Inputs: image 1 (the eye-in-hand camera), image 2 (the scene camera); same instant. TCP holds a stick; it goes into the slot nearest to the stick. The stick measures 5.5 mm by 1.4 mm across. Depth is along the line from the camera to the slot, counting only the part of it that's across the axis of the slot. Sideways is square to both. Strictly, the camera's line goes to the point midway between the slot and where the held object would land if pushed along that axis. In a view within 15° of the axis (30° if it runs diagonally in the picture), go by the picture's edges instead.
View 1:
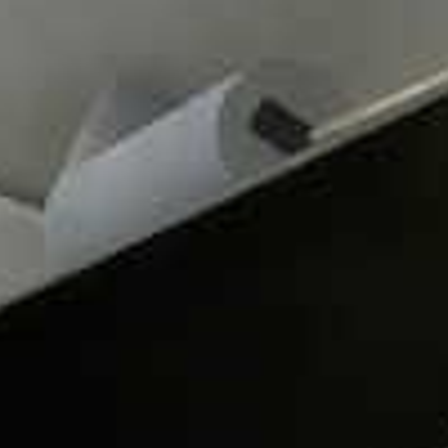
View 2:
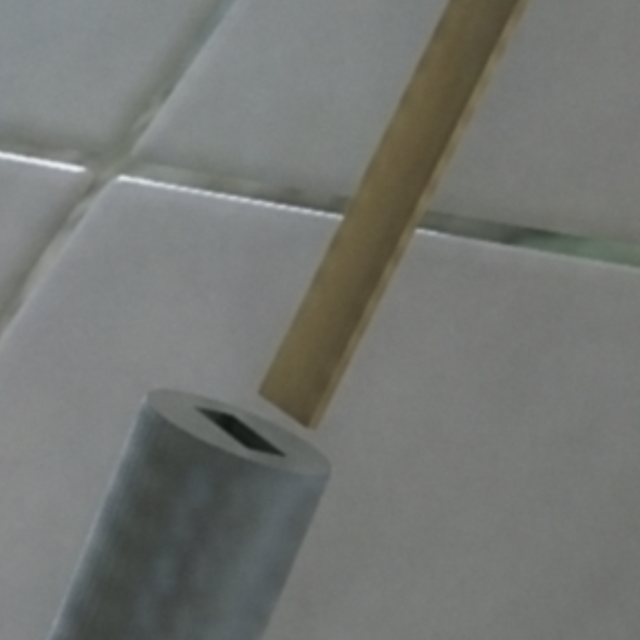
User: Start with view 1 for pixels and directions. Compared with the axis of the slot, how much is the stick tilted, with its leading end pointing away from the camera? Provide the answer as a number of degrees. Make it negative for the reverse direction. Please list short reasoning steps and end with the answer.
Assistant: If it were straight, the stick would be seen about 27° from end-on
It's seen about 30° from end-on
Its back end leans 30 - 27 = 3° farther from the camera, so its leading end points closer to the camera
Answer: -3

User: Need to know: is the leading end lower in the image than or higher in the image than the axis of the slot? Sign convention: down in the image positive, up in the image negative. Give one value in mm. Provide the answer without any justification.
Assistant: 3.0

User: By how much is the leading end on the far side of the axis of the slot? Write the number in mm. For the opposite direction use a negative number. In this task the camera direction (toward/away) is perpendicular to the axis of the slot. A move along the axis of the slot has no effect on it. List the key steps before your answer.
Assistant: View 1: leading end at (336, 145), slot at (289, 134)
View 2: leading end at (286, 411), slot at (239, 431)
Let g be the gap along the axis, d the offset away from view 1's camera, and s the offset downward in view 1
s ≈ 3.0 mm
In view 1 it looks 3.4 mm out along the axis: 0.44 g + 0.9 d - 0.01 s = 3.4
In view 2 it looks 2.6 mm out along the axis: 0.97 g + 0.03 d - 0.22 s = 2.6
Solving: g = 3.3 mm, d = 2.2 mm
Answer: 2.2

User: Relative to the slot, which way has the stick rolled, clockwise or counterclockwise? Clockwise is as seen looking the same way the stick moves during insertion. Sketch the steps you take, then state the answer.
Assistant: Across its leading end, its midline runs from (334, 152) to (338, 138)
Matched to the slot, that would run from (333, 151) to (340, 139)
So it's rolled about 14° counterclockwise
Answer: counterclockwise
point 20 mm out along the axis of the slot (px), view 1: (378, 87)
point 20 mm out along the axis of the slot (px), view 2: (341, 180)
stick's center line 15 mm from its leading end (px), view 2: (377, 227)
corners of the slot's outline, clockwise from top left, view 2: (191, 405), (232, 414), (288, 457), (247, 449)
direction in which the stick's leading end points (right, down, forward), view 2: [-0.45, 0.86, 0.24]
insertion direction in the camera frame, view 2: [-0.39, 0.89, 0.23]
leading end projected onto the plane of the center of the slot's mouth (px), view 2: (269, 452)
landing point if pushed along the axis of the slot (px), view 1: (322, 152)
